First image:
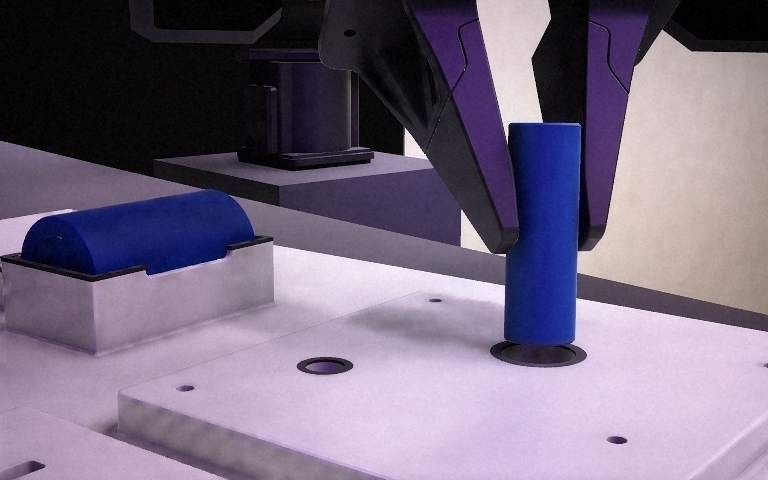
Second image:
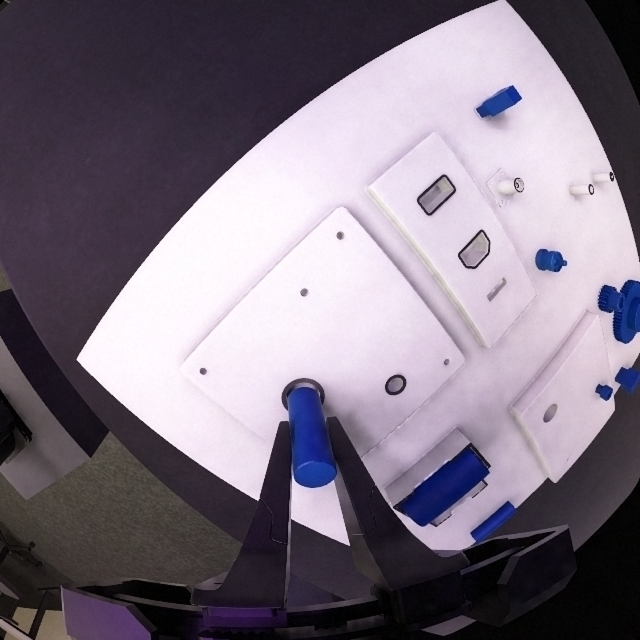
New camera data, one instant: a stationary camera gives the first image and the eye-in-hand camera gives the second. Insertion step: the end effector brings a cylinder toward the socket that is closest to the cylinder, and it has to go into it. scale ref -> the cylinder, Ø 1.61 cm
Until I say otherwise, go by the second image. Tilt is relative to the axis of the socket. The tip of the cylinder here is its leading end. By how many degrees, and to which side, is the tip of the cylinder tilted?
2° to the right

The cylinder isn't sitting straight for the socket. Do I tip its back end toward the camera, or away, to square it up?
Toward
